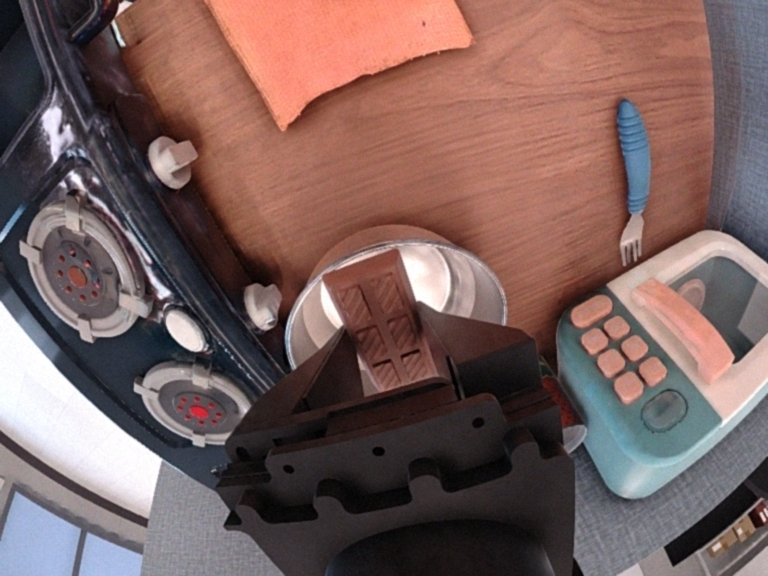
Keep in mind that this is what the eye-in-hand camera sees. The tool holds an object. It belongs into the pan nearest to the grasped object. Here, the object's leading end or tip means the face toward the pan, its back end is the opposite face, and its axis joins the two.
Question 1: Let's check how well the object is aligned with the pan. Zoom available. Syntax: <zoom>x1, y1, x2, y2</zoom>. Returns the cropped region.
<zoom>70, 80, 520, 530</zoom>
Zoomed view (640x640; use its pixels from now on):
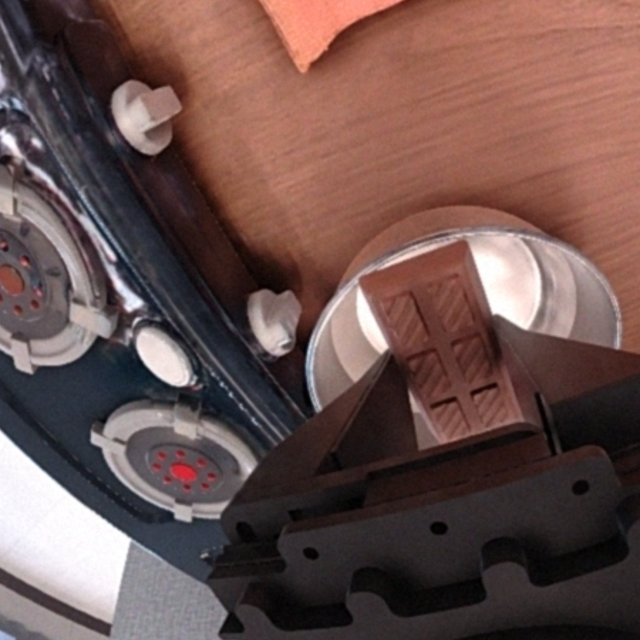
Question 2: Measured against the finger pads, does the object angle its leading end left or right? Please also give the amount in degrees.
left, 2 degrees
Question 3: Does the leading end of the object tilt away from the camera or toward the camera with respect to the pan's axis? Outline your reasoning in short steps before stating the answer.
Leading end at [446, 345]
10 mm back along its center line: [450, 363]
If it were straight, that would be at [451, 366]
The difference has a component of 2.5 px toward the camera
At about 2.38 px/mm, that's 2.5 / 2.38 = 1.1 mm
Its back end leans asin(1.1 / 10) = 6° that way, so its leading end points away from the camera
Final answer: away
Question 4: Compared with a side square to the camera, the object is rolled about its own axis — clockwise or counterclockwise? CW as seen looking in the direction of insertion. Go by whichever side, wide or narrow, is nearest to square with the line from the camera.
counterclockwise
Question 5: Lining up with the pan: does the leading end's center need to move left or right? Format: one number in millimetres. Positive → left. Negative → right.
-5.7
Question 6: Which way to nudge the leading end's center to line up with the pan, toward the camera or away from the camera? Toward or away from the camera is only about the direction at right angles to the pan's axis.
away
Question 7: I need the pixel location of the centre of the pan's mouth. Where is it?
[472, 377]
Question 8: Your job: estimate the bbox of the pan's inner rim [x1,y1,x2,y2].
[313, 237, 615, 470]
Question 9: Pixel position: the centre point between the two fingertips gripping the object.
[450, 348]
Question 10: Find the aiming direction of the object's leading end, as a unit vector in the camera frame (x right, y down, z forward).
[-0.13, -0.46, 0.88]
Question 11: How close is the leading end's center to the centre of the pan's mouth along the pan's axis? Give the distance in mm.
5.6 mm
